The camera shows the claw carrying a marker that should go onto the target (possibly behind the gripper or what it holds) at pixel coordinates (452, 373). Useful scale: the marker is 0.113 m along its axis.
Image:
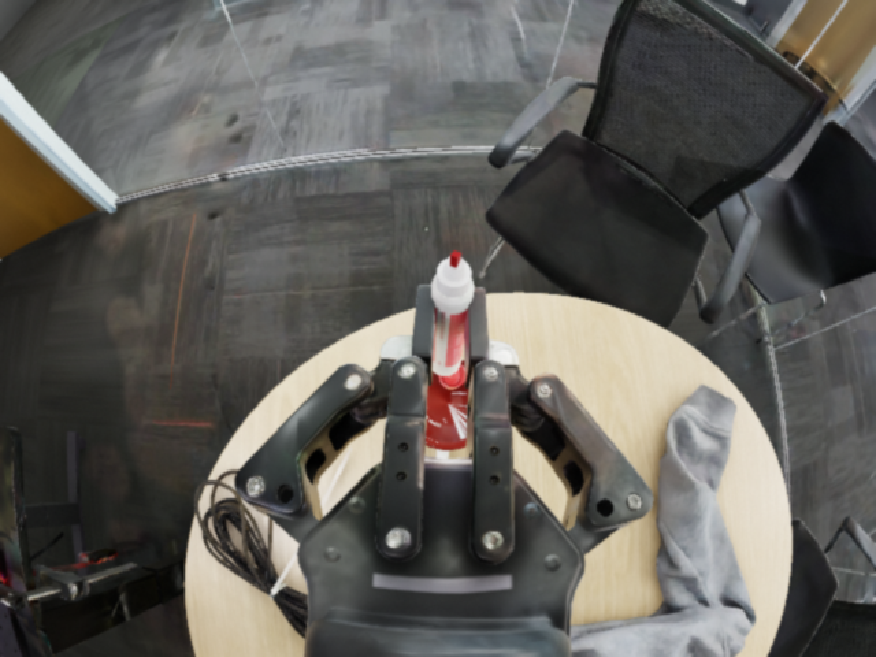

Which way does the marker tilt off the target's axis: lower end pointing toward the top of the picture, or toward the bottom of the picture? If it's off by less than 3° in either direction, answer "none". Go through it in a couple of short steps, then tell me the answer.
Lower end at (444, 362)
50 mm back along its center line: (448, 327)
If it were straight, that would be at (447, 340)
The difference has a component of 12.7 px toward the top of the picture
At about 2.03 px/mm, that's 12.7 / 2.03 = 6.3 mm
Its top leans asin(6.3 / 50) = 7° that way, so its lower end points toward the bottom of the picture
Answer: down
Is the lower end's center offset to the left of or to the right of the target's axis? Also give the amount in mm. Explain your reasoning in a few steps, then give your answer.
Lower end at (444, 362), target at (452, 373)
Gap along the axis ≈ 36.0 mm
Pushed straight on, it lands at (443, 373)
Its miss has a component of 9.1 px to the left
Scale that way ≈ 1.48 px/mm
Offset = 9.1 / 1.48 = 6.1 mm
Answer: 6.1 mm left
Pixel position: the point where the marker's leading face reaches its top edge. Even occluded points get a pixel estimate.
(444, 347)
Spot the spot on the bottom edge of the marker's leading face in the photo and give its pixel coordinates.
(445, 376)
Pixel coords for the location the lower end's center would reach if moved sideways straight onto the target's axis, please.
(455, 362)
